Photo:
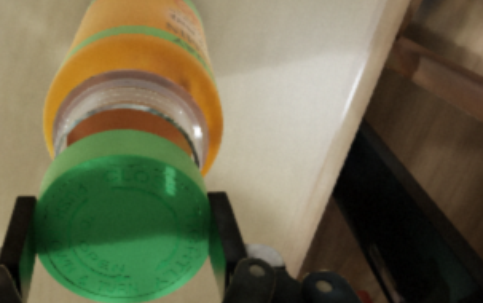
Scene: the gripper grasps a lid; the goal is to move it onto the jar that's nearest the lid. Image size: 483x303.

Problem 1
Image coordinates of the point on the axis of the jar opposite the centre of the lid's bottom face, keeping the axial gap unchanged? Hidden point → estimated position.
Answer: (124, 179)
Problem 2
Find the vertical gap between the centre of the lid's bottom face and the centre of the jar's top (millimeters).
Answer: 7.2 mm
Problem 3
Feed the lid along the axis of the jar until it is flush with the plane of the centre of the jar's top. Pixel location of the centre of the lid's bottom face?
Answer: (124, 193)
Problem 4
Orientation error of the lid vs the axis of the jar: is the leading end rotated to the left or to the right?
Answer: left
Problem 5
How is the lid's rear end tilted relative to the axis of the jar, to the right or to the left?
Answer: right
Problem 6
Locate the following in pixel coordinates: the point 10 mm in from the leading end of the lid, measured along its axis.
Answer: (123, 220)
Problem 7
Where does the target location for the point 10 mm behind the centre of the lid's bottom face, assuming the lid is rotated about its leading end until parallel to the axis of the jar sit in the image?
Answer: (121, 220)
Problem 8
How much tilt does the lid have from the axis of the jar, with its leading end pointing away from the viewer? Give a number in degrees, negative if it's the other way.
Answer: 1
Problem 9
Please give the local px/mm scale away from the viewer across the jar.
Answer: 2.0
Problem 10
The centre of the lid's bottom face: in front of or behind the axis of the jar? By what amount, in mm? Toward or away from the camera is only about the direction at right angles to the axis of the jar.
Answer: behind, 11.9 mm
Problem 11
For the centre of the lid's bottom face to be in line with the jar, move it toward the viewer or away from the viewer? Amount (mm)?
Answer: toward, 11.9 mm
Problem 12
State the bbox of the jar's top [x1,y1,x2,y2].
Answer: [53, 104, 199, 229]
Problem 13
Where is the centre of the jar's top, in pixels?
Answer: (126, 169)
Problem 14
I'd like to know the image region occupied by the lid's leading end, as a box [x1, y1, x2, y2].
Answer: [38, 129, 206, 270]
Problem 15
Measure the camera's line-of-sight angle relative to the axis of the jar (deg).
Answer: 34°
